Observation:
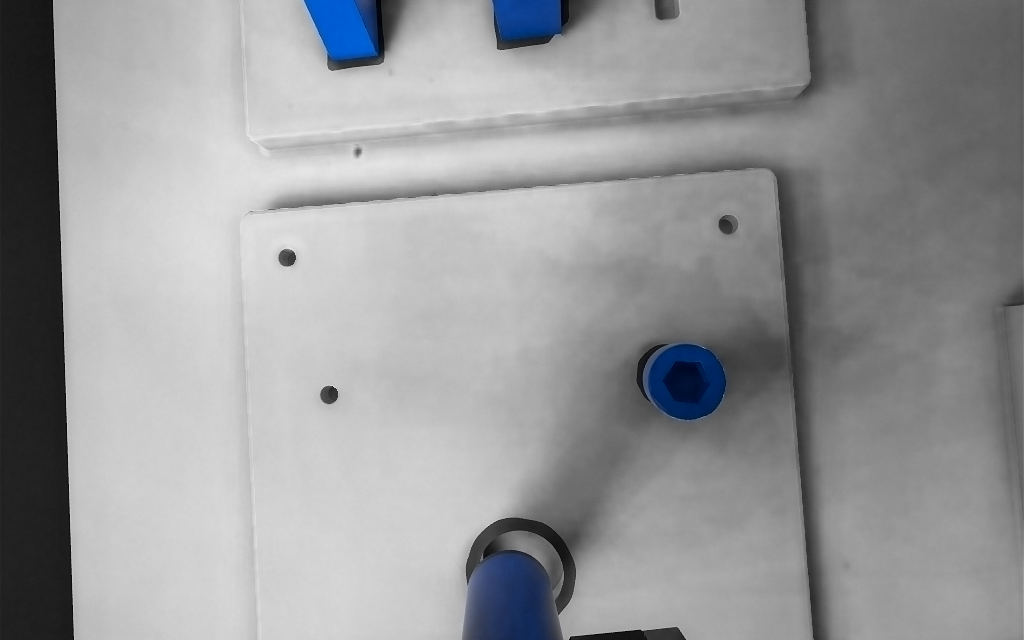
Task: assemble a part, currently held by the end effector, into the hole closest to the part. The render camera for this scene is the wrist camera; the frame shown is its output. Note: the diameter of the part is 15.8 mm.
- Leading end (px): (509, 591)
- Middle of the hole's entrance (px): (520, 574)
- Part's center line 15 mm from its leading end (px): (511, 629)
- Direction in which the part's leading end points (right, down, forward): [-0.03, 0.03, 1.00]
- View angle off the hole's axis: 21.3°
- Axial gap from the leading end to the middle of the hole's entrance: 7.4 mm
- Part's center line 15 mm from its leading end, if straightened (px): (500, 629)
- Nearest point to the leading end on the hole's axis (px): (517, 589)
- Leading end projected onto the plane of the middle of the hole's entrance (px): (513, 576)
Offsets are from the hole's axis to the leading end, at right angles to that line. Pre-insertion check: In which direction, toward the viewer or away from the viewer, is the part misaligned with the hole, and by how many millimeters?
Away from the viewer, 0.8 mm
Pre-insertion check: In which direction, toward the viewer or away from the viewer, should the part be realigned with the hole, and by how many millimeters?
Toward the viewer, 0.8 mm
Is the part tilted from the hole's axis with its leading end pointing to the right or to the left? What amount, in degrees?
Left, 6.8°
